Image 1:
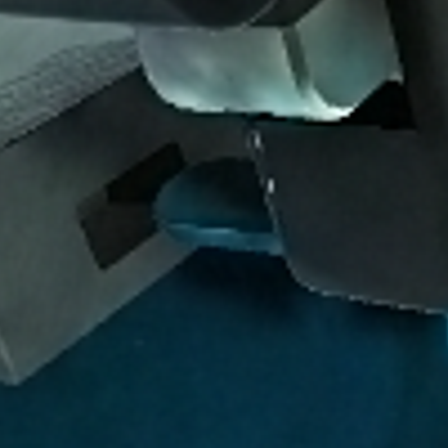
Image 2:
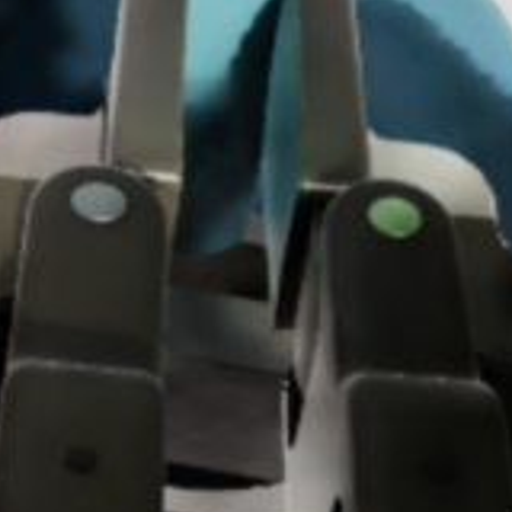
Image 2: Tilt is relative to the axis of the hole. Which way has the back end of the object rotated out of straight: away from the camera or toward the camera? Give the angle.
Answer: Away from the camera, 6°
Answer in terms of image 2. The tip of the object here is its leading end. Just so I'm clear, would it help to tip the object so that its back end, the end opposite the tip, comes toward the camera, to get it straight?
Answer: Yes
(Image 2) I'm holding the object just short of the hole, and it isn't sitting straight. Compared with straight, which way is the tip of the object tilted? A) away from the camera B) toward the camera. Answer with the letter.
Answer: B
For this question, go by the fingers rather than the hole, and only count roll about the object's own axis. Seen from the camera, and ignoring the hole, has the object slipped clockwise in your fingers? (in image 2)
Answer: No
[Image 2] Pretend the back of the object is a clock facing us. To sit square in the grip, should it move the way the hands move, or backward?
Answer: It should move the way the hands move, 4°.
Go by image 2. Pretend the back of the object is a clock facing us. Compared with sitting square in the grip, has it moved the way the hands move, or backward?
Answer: It has moved backward, 4°.
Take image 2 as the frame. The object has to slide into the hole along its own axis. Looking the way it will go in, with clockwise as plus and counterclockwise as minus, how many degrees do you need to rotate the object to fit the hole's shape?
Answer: +11°
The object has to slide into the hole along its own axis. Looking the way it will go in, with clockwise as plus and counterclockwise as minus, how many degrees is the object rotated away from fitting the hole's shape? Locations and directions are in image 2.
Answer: -11°
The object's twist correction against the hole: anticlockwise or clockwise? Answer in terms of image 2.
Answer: The twist correction is clockwise.
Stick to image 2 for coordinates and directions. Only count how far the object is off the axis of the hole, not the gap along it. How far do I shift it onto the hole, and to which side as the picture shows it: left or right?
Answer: 2.2 mm to the right
